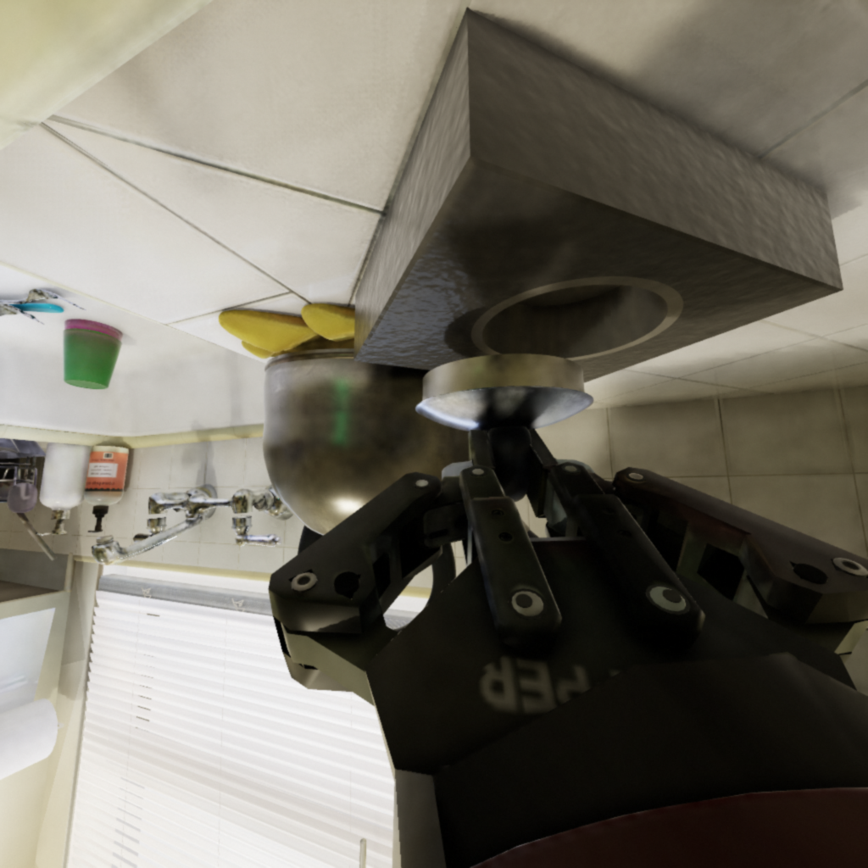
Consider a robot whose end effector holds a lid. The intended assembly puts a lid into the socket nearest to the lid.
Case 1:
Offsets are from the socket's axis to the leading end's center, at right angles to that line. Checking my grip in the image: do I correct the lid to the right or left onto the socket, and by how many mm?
Right, 30.0 mm
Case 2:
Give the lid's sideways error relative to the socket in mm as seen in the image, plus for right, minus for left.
-30.0 mm
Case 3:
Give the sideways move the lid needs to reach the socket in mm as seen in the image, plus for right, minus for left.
+30.0 mm
